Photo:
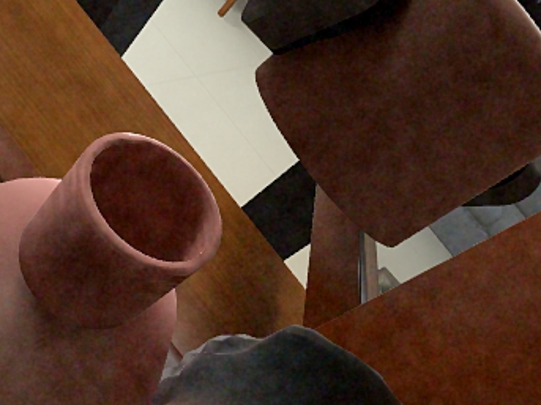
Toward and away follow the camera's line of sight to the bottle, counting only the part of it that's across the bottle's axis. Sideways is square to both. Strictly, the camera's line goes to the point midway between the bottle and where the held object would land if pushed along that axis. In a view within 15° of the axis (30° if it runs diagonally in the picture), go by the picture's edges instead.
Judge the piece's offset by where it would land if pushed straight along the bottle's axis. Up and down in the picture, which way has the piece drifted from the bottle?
Down

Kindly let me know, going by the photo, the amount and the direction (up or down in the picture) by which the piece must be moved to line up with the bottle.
Up, 13.1 mm

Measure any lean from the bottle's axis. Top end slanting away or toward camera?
away

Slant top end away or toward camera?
toward

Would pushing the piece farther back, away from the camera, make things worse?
Yes

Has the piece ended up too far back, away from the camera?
Yes
